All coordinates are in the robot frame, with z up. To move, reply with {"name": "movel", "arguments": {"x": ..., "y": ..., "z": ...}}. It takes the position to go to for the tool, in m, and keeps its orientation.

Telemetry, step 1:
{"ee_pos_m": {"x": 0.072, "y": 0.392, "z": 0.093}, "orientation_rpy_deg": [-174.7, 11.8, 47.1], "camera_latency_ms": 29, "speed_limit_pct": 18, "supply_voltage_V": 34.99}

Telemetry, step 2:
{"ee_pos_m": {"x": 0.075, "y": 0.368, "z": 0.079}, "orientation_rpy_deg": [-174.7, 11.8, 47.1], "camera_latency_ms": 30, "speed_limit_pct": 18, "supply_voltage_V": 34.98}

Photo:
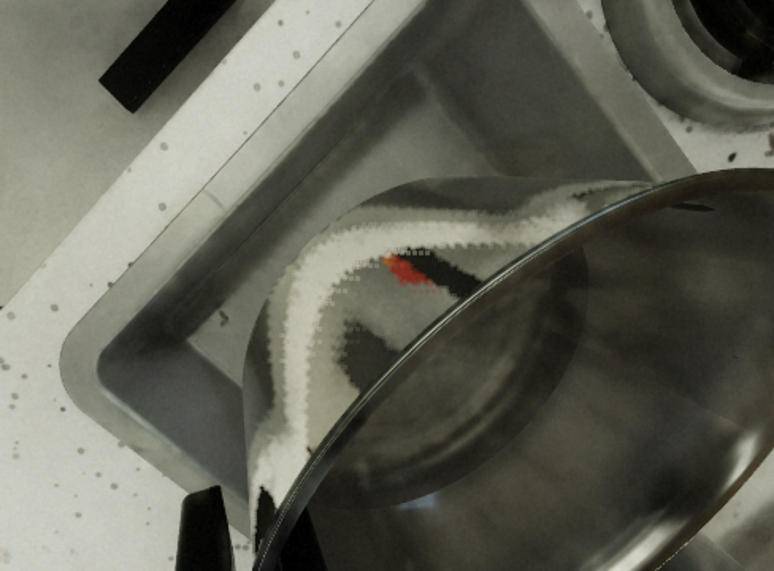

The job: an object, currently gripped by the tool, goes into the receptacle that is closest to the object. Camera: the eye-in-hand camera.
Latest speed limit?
18%
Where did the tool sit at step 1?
{"x": 0.072, "y": 0.392, "z": 0.093}
